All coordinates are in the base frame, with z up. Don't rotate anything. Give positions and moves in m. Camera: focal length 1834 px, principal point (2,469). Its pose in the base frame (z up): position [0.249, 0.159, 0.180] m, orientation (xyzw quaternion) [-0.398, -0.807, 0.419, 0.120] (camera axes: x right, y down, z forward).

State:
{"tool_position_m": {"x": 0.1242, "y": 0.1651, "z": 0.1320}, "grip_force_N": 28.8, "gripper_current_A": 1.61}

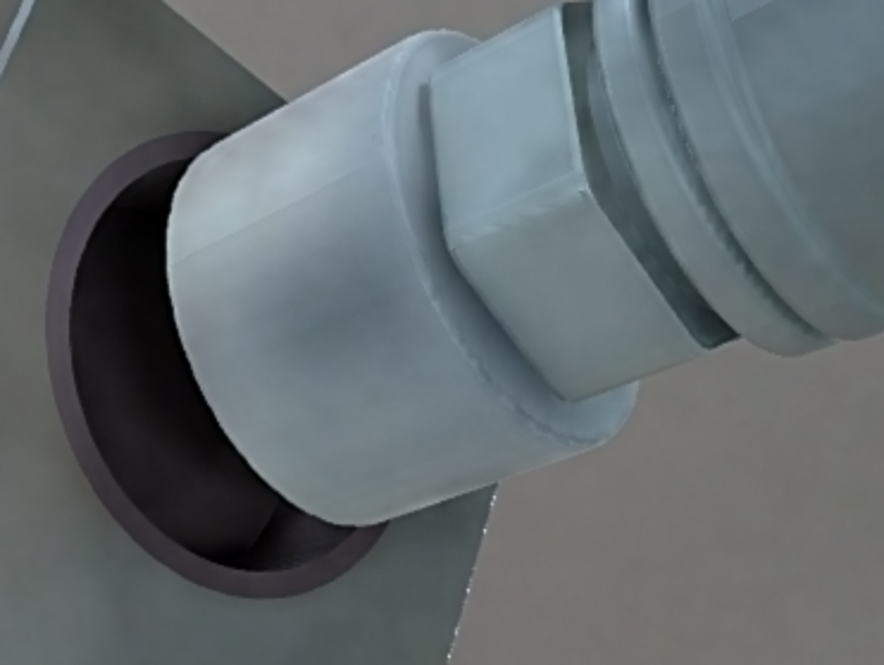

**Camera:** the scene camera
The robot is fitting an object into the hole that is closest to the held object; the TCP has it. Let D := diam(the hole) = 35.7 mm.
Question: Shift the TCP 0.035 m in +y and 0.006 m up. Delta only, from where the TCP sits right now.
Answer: {"x": 0.0000, "y": 0.0350, "z": 0.0060}

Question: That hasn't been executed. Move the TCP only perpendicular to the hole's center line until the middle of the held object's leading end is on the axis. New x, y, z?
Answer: {"x": 0.1257, "y": 0.1653, "z": 0.1317}
